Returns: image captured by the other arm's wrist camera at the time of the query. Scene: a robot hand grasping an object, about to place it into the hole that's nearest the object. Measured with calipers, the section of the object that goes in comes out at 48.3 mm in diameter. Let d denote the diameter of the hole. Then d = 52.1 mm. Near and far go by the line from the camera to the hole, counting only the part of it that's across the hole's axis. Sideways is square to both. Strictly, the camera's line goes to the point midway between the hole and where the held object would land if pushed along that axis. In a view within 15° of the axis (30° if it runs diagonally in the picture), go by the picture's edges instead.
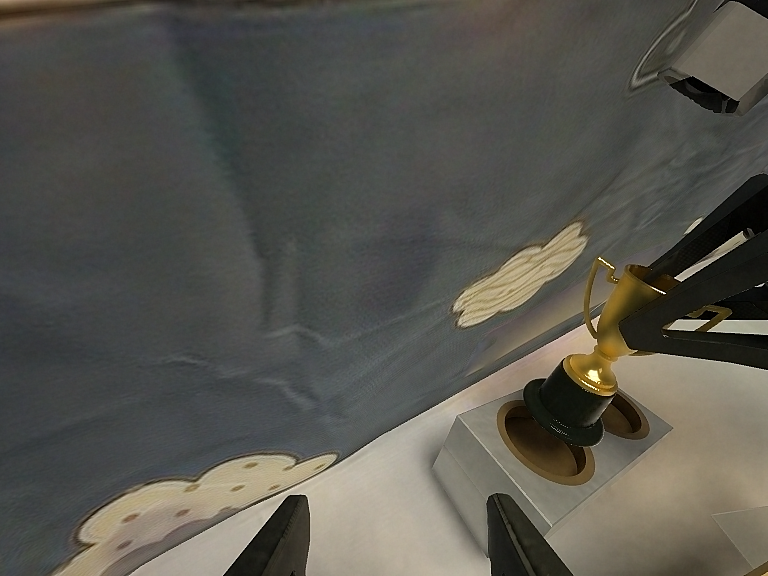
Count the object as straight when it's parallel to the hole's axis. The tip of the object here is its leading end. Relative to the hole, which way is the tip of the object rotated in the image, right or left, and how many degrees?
Left, 3 degrees
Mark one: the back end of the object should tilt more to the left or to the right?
left
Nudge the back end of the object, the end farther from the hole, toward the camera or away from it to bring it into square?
Away from it
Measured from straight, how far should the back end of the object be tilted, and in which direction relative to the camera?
2°, away from the camera
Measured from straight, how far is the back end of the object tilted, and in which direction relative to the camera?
2°, toward the camera
